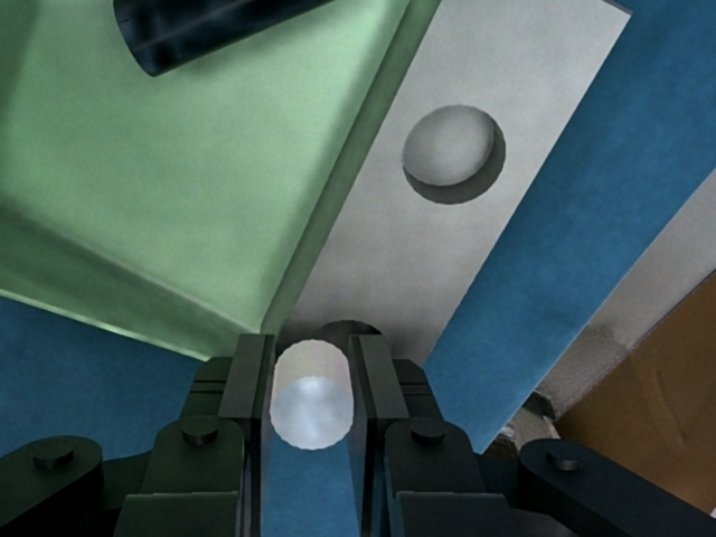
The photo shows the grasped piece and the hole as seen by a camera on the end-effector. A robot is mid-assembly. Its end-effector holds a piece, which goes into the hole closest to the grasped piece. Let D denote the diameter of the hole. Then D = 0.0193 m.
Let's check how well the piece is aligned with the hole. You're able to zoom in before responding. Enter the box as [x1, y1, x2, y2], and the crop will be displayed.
[120, 237, 420, 537]
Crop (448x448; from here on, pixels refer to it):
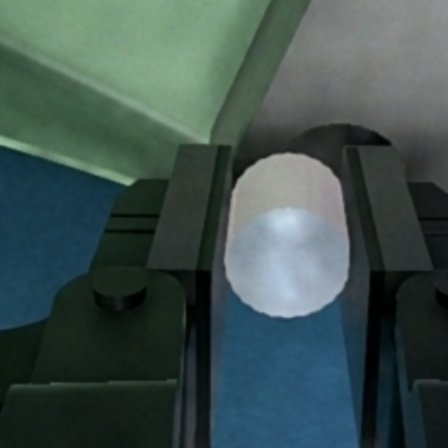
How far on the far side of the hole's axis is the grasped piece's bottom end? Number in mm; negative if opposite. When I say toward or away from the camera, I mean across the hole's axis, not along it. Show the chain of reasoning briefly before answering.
Leading end at (288, 205), hole at (337, 181)
Gap along the axis ≈ 5.6 mm
Pushed straight in, it lands at (288, 181)
Its miss has a component of 2.1 px nearer to the camera
Scale that way ≈ 5.76 px/mm
Offset = 2.1 / 5.76 = 0.4 mm
Answer: -0.4
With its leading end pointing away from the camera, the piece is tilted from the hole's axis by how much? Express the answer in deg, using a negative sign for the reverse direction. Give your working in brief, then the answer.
If it were straight, the piece would be seen about 37° from end-on
It's seen about 26° from end-on
Its back end leans 37 - 26 = 11° nearer to the camera, so its leading end points further from the camera
Answer: 11
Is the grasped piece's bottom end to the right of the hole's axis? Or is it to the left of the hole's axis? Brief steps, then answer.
Leading end at (288, 205), hole at (337, 181)
Gap along the axis ≈ 5.6 mm
Pushed straight in, it lands at (288, 181)
Its miss has a component of 49.5 px to the left
Scale that way ≈ 7.03 px/mm
Offset = 49.5 / 7.03 = 7.0 mm
Answer: Left
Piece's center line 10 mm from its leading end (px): (288, 239)
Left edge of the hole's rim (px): (269, 184)
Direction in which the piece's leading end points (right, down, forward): [-0.06, -0.31, 0.95]
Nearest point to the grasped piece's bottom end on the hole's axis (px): (339, 204)
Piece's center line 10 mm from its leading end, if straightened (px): (288, 251)
